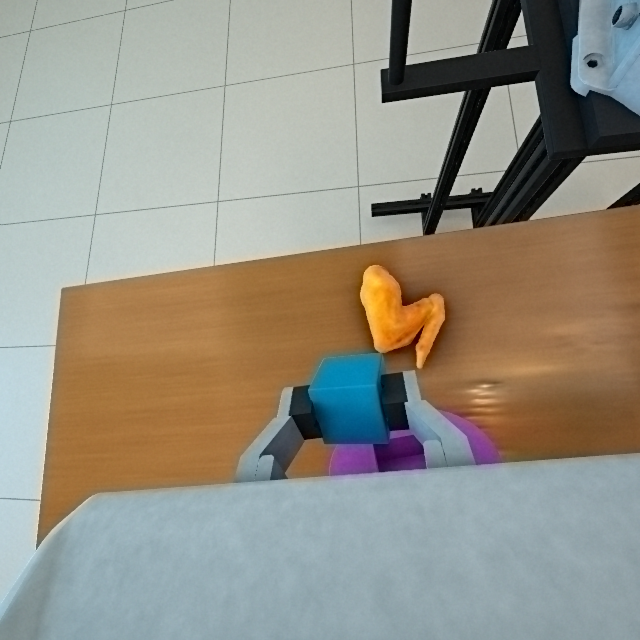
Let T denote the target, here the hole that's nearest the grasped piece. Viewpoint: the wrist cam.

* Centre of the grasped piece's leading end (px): [360, 423]
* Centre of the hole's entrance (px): [409, 458]
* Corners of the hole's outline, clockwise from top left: [372, 441], [433, 431], [454, 478], [380, 490]
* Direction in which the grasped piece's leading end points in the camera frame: [0.24, 0.91, 0.32]
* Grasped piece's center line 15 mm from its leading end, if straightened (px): [353, 396]
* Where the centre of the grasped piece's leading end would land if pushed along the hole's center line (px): [371, 468]
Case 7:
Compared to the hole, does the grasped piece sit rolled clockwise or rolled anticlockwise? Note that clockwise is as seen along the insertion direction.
Clockwise
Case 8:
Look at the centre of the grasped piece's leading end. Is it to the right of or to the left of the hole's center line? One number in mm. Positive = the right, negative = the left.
-18.8
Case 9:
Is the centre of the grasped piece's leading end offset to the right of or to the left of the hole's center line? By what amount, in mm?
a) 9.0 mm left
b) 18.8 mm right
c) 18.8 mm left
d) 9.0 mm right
c
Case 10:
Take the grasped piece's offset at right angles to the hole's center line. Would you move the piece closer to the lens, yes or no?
No
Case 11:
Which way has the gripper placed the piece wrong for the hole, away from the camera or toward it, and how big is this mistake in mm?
Toward the camera, 2.0 mm.
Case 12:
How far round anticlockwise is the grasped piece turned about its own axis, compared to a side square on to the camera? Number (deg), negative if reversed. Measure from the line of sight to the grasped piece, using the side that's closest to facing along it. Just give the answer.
-17
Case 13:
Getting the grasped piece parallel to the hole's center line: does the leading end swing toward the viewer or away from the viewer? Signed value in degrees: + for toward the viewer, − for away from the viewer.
-1
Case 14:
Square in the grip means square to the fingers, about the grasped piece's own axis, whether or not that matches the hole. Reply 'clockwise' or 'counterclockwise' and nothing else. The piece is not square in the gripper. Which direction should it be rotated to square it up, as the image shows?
counterclockwise
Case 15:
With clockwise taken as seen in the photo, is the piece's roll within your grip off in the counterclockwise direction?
No
